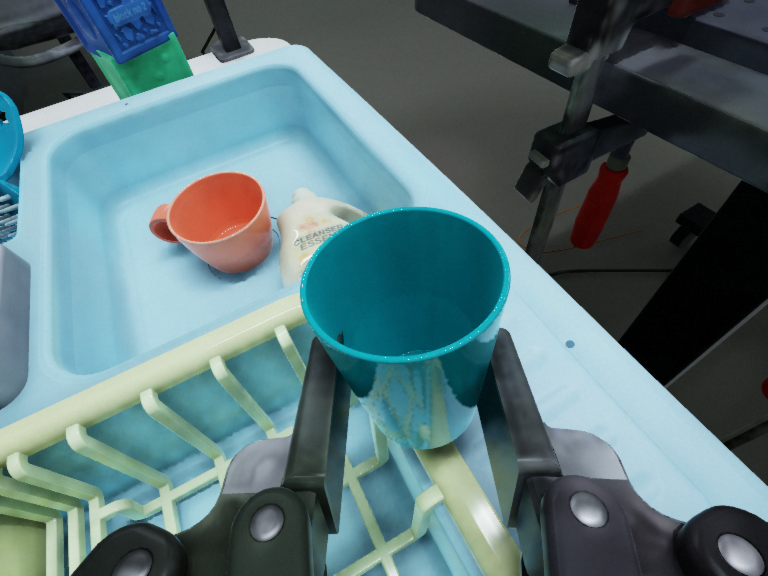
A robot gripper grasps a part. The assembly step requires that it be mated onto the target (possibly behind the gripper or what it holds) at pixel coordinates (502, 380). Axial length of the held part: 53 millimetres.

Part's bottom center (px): (422, 397)
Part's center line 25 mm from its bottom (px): (414, 349)
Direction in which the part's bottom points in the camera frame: [0.15, 0.66, 0.74]
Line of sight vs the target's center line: 25.3°
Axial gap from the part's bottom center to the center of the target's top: 14.2 mm
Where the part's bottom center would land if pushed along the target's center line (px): (423, 413)
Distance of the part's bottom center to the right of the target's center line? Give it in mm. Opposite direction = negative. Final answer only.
-23.0
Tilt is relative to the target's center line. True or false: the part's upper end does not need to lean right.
false
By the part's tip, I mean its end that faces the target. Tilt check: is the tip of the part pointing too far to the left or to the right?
right
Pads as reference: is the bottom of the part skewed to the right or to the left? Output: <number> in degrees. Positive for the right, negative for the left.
6.1
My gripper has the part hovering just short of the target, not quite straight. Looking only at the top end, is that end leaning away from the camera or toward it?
Away from the camera.
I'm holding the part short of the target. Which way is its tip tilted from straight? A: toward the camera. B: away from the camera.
A
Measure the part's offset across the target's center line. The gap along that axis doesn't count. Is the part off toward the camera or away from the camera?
toward the camera
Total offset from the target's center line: 28.4 mm
